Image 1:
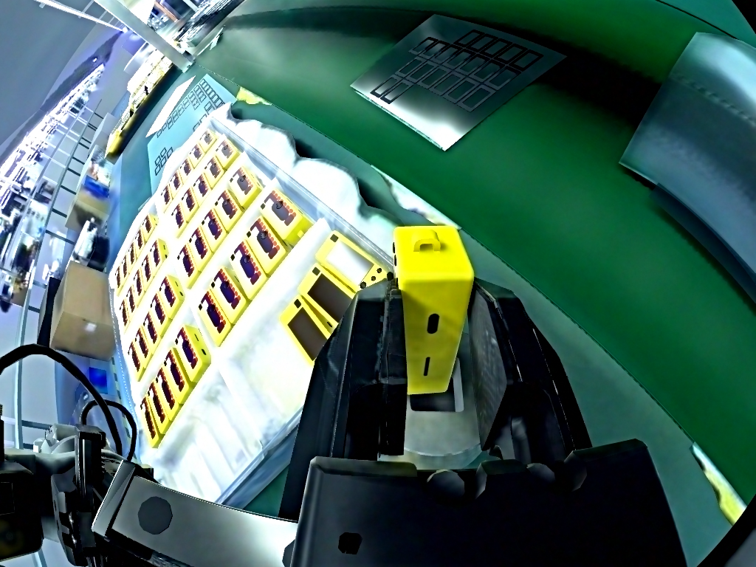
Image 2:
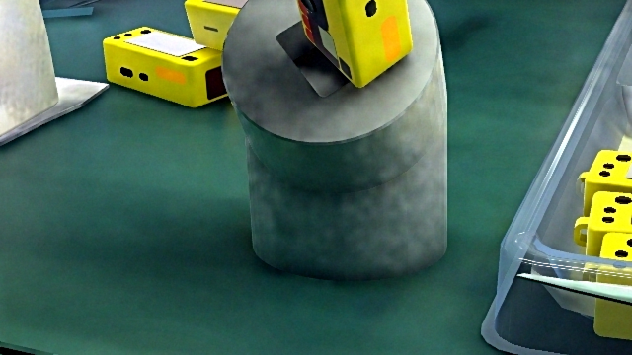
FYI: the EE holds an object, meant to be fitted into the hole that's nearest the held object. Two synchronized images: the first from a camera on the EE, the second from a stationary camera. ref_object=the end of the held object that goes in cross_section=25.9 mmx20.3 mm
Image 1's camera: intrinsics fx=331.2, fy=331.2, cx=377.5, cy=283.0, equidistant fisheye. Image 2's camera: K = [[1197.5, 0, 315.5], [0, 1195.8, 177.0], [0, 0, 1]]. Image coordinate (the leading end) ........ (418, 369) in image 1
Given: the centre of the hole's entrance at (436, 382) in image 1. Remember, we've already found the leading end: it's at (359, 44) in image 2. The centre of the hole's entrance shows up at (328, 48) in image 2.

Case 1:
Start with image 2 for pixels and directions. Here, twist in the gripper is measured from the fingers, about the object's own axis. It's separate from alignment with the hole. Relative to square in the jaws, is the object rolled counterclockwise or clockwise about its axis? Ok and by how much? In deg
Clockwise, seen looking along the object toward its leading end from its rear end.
Counterclockwise, 5°
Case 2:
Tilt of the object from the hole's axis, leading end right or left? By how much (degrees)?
Left, 1°
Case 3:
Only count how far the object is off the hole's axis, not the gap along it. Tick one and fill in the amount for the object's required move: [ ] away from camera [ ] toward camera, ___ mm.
Away from camera, 2.6 mm
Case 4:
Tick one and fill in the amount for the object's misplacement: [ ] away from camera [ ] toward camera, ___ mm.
Toward camera, 2.6 mm
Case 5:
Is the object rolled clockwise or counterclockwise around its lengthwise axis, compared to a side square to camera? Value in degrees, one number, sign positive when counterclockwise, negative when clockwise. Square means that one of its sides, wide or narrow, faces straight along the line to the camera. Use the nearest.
29
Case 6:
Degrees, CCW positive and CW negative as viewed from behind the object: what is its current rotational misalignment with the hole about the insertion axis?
6°
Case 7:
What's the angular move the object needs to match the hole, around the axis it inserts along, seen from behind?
6 degrees clockwise
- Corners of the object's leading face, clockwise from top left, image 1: (392, 346), (437, 343), (447, 393), (396, 396)
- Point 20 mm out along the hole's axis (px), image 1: (443, 353)
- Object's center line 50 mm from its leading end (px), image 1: (428, 275)
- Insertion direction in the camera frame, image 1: [0.00, 0.75, 0.66]
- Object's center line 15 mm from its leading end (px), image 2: (353, 13)
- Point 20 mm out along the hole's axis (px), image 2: (316, 6)
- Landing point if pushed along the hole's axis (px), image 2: (360, 47)
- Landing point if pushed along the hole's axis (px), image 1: (418, 370)
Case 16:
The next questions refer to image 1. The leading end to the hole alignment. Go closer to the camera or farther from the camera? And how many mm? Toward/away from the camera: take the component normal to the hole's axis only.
Closer, 4.0 mm
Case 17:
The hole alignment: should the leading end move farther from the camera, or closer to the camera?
Closer
